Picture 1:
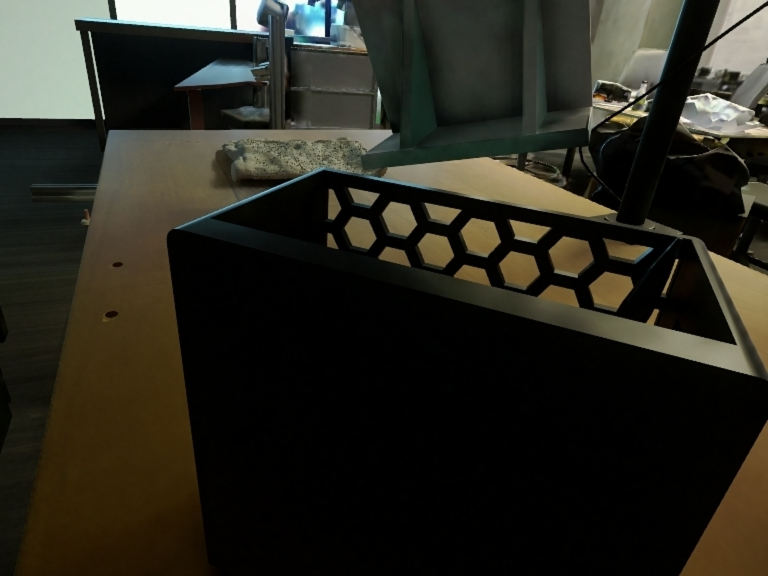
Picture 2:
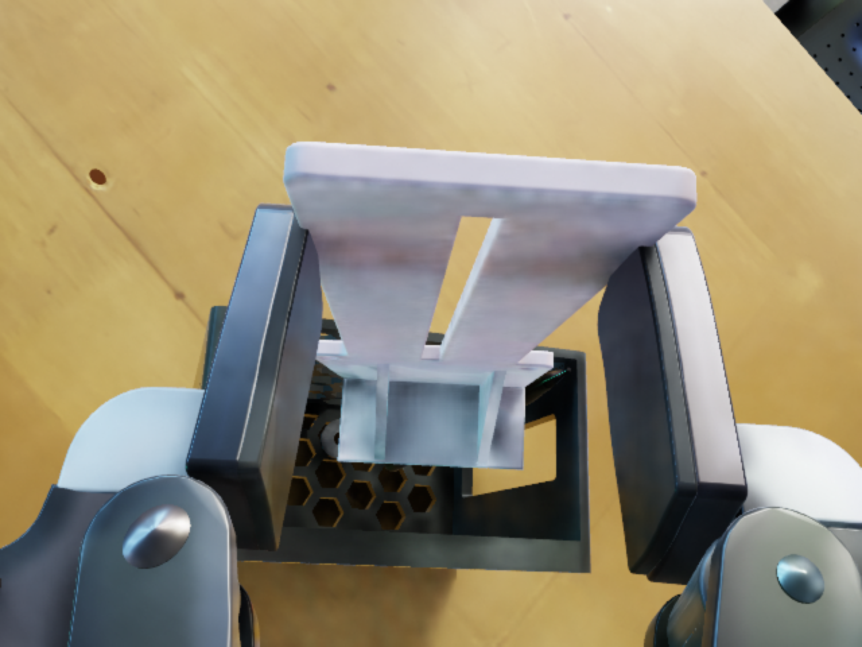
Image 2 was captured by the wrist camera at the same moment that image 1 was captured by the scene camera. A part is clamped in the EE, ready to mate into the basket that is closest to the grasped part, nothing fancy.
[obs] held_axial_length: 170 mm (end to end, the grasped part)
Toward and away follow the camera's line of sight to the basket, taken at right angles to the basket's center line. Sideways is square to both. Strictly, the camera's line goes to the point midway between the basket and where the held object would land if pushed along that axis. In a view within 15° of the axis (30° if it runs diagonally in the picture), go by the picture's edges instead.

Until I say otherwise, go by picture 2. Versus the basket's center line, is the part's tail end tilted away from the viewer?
no

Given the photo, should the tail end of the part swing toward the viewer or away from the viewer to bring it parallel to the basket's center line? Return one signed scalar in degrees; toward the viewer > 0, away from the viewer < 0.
-16

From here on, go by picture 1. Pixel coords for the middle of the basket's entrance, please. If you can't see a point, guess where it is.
[464, 229]

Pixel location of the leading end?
[478, 144]

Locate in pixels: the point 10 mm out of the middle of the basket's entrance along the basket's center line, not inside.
[469, 195]

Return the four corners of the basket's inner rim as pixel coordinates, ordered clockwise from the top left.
[208, 218], [323, 170], [691, 239], [738, 346]

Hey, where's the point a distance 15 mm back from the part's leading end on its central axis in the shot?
[471, 84]

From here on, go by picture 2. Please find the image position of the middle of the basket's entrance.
[410, 432]

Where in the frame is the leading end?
[432, 418]

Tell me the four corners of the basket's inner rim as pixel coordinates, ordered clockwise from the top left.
[228, 315], [577, 358], [581, 541], [204, 523]

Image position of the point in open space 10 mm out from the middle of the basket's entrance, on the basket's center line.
[419, 427]

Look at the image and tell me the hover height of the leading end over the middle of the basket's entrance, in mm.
23.4 mm

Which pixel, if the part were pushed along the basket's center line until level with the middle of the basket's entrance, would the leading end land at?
[410, 429]

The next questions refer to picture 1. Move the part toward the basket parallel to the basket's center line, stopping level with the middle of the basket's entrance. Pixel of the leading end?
[464, 228]

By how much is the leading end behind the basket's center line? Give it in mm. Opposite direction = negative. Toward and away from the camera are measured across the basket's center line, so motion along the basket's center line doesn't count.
0.9

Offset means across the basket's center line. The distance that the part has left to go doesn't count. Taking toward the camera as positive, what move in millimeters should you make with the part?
0.9 mm

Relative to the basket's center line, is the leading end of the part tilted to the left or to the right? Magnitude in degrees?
right, 16 deg

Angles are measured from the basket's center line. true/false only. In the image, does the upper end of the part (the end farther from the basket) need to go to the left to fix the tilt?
false

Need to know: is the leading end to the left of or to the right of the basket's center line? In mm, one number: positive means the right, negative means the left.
0.0
